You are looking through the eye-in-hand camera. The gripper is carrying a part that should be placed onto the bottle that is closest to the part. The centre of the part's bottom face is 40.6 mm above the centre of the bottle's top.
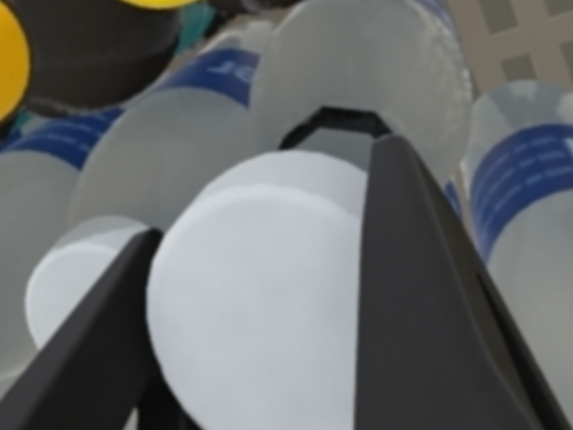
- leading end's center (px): (305, 278)
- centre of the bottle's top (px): (340, 188)
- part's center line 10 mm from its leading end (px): (282, 325)
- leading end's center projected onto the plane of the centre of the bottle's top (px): (338, 147)

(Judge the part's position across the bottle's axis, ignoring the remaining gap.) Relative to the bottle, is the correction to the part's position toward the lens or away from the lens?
Away from the lens

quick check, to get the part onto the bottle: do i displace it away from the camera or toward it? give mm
away from the camera, 7 mm

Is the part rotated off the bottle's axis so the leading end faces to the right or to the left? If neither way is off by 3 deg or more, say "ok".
right

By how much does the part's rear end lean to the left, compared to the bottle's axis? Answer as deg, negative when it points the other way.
7

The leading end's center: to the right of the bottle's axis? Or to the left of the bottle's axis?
left

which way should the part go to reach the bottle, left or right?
right

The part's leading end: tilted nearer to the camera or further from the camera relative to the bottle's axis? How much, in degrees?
2 deg further
